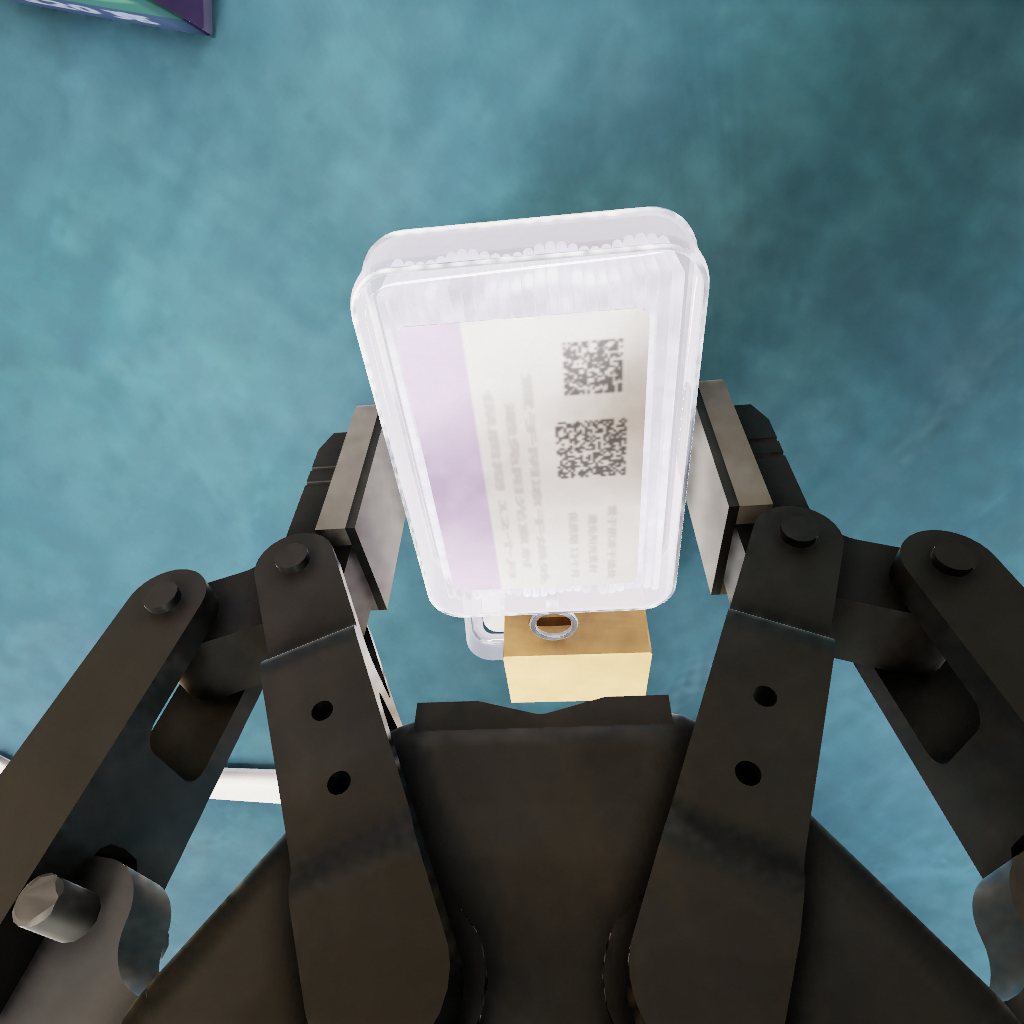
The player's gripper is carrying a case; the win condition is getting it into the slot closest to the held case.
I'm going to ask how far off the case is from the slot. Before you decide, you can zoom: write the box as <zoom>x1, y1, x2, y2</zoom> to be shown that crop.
<zoom>470, 500, 660, 690</zoom>
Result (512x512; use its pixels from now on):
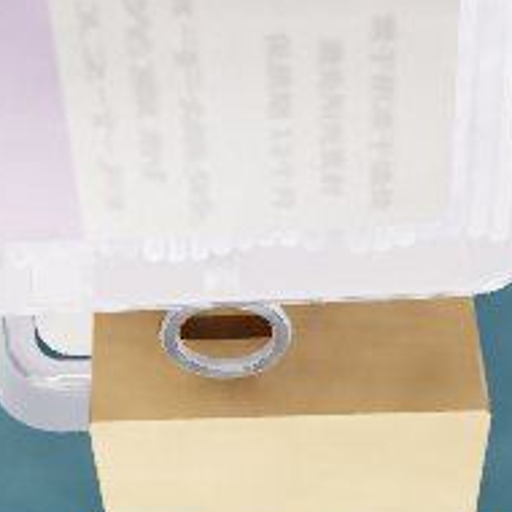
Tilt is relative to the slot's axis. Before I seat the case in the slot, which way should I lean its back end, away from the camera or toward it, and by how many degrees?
Toward the camera, by 7 degrees.
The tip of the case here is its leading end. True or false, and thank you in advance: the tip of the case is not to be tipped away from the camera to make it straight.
False
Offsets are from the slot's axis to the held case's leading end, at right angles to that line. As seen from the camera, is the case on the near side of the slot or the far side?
near
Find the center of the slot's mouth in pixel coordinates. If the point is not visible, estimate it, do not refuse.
(223, 327)
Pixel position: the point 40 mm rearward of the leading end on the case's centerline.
(204, 75)
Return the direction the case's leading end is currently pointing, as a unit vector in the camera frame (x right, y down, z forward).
[0.10, 0.75, 0.65]
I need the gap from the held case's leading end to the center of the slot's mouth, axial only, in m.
0.0012 m
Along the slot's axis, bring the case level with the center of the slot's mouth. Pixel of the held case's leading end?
(229, 380)
